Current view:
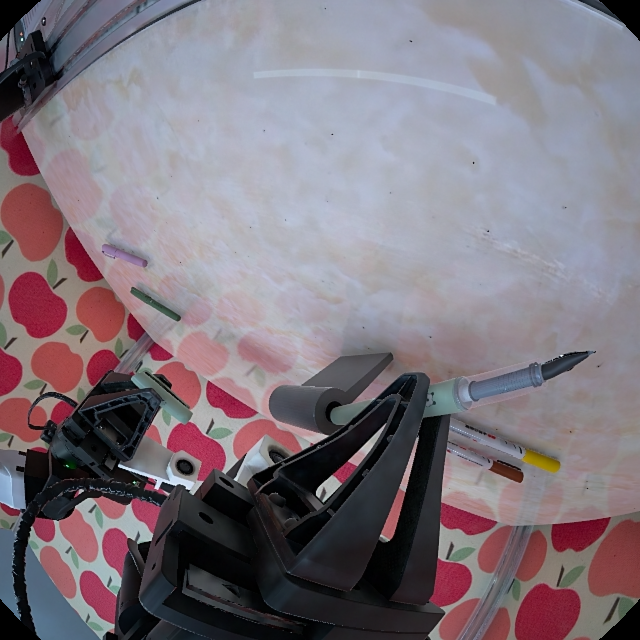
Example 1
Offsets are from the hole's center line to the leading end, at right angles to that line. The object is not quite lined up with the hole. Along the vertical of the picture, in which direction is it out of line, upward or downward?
Downward
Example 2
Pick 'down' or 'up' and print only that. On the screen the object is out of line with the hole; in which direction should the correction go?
up
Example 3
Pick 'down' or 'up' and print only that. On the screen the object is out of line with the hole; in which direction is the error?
down
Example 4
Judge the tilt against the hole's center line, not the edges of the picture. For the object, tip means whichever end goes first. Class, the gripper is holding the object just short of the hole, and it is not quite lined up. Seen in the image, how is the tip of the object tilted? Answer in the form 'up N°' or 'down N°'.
down 9°
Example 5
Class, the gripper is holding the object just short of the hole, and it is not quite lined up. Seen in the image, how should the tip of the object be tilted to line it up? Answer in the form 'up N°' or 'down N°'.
up 9°
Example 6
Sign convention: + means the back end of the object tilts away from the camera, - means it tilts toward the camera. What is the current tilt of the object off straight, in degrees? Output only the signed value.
-9
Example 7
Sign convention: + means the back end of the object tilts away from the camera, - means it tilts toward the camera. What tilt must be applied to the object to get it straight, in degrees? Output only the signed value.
+9
